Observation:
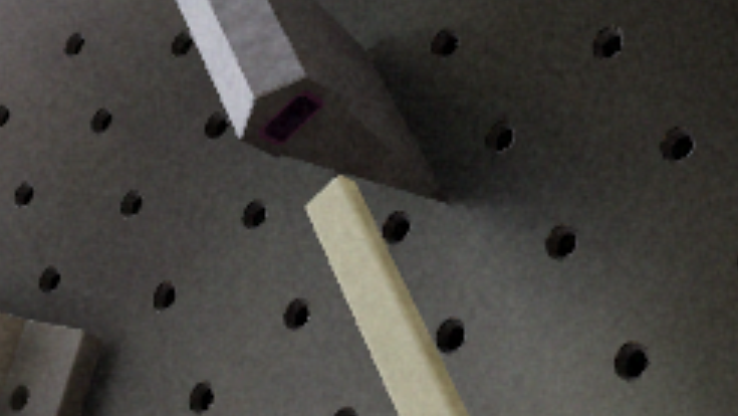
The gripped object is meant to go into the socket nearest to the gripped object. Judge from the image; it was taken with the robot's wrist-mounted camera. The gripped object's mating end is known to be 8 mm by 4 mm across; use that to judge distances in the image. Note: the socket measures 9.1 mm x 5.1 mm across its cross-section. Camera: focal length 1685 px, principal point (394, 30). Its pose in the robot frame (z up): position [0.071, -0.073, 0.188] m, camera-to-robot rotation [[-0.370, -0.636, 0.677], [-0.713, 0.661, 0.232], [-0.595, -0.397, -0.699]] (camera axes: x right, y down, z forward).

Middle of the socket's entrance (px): (291, 118)
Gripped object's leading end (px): (329, 192)
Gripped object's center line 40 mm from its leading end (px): (429, 405)
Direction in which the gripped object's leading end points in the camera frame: [-0.35, -0.63, 0.69]
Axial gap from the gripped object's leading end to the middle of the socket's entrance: 21.2 mm
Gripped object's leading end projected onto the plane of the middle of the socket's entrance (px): (282, 97)
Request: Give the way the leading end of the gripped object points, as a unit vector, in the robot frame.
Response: [1.00, 0.00, -0.02]
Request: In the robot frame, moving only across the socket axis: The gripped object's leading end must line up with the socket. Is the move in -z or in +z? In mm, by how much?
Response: -z, 4.7 mm
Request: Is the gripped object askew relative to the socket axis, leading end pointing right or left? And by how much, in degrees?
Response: Right, 1°
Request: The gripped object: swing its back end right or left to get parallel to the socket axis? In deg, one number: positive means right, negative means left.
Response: 1
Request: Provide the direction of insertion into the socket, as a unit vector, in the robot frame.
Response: [1.00, 0.00, 0.00]
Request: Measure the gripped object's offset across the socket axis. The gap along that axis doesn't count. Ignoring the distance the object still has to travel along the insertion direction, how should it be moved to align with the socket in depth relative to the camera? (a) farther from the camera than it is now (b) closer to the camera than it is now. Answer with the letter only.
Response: a
